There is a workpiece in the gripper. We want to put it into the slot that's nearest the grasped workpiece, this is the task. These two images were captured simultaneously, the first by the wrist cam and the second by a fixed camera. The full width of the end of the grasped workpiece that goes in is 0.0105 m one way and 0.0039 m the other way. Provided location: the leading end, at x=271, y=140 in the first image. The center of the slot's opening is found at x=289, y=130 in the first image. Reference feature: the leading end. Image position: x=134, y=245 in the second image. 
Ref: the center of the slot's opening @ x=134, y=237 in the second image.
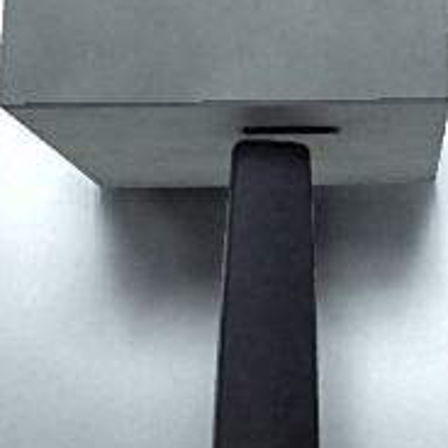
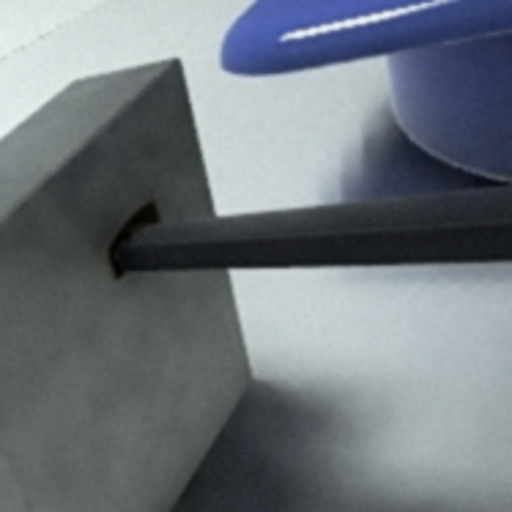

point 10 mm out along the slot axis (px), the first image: x=288, y=209
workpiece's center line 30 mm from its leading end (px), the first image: x=267, y=386
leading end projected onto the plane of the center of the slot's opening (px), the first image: x=271, y=129
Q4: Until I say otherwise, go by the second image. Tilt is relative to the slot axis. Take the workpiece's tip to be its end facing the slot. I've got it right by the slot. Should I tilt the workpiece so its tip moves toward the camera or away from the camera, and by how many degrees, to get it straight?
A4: Tip toward the camera, 2°
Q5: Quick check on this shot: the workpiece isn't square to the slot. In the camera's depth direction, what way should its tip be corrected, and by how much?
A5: Toward the camera, 2°
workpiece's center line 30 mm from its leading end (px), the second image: x=407, y=224
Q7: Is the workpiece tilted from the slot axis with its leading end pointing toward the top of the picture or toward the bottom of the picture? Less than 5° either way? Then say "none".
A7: none
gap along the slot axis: 1.4 mm
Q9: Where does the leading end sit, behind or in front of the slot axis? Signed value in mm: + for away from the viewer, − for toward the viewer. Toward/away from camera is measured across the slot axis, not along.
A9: -2.0
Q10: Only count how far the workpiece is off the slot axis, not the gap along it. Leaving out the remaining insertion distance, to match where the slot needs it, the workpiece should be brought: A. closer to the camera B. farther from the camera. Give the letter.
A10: B
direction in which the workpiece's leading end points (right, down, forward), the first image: [-0.02, -0.94, 0.35]
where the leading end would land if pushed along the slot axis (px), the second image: x=125, y=245
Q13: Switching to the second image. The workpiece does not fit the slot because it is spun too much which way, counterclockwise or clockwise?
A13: clockwise
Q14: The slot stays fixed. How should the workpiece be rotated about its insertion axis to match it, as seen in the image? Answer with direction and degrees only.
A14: counterclockwise 16 degrees
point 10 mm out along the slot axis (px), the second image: x=207, y=237
